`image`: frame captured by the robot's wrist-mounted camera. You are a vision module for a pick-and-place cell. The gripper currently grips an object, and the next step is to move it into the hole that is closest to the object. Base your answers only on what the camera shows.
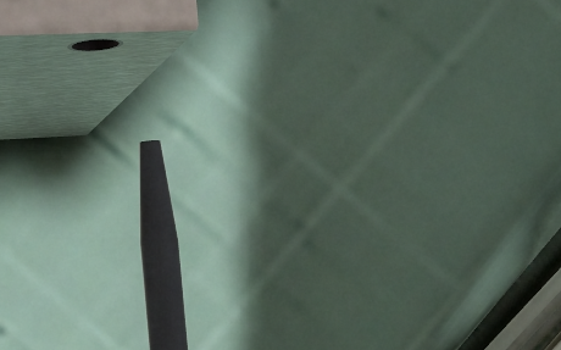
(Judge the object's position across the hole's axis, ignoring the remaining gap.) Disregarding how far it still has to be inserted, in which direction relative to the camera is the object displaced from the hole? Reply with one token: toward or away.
toward
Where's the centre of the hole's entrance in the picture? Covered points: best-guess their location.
[95, 45]
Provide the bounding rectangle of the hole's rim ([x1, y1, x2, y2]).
[71, 39, 119, 50]
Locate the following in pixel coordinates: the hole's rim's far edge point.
[96, 50]
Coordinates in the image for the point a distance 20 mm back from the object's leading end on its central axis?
[165, 308]
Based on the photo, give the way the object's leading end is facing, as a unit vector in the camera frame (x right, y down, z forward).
[-0.09, -0.99, -0.07]
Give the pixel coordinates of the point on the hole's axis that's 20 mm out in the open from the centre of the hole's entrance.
[110, 209]
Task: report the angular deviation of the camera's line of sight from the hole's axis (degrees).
77°
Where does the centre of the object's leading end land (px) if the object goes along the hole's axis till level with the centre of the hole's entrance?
[140, 34]
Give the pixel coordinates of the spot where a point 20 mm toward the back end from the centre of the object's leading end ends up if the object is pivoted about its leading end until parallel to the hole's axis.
[164, 308]
